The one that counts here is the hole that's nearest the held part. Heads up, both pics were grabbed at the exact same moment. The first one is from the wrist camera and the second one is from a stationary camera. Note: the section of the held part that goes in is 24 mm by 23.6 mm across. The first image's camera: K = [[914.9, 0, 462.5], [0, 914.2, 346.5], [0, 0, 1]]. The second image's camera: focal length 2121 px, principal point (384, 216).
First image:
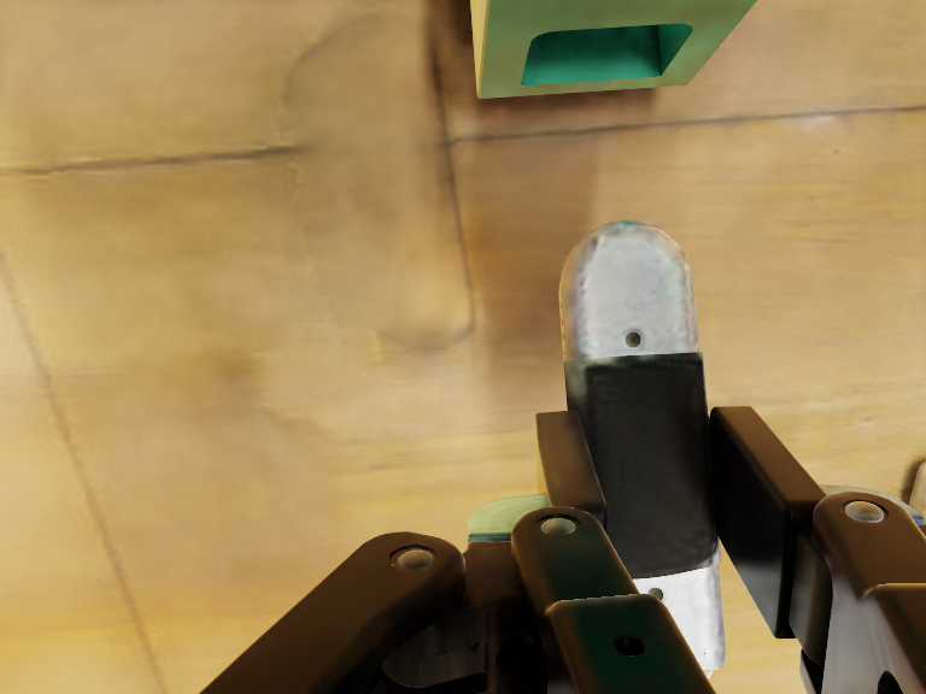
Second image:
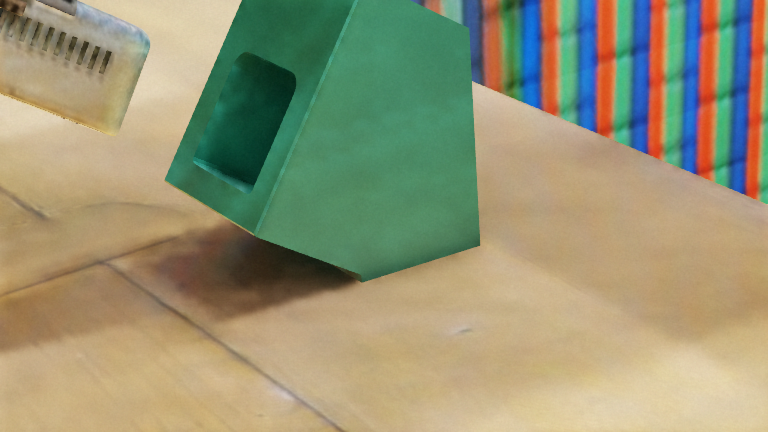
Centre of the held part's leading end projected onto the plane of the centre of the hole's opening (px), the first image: (604, 60)
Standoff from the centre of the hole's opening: 32 mm
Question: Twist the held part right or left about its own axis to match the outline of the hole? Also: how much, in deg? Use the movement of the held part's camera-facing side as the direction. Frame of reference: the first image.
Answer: Right, 6°
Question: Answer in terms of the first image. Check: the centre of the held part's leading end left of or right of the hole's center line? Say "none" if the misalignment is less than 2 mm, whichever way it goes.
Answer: none
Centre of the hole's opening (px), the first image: (602, 56)
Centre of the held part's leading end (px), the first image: (617, 227)
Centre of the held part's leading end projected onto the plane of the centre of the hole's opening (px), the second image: (242, 131)
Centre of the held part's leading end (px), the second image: (128, 86)
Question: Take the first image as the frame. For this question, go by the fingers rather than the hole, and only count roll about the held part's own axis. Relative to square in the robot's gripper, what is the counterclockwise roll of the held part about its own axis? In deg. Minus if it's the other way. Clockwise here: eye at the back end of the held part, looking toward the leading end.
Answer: 5
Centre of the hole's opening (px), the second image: (245, 120)
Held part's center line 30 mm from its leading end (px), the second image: (12, 39)
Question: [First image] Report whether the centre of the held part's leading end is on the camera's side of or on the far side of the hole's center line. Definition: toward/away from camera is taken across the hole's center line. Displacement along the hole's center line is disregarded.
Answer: Far side
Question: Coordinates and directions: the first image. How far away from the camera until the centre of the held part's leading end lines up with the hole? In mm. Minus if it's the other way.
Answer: -3
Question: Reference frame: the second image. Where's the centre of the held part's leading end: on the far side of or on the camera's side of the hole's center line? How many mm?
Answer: Camera's side, 1 mm
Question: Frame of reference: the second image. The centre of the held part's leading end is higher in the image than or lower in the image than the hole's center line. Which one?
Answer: Lower
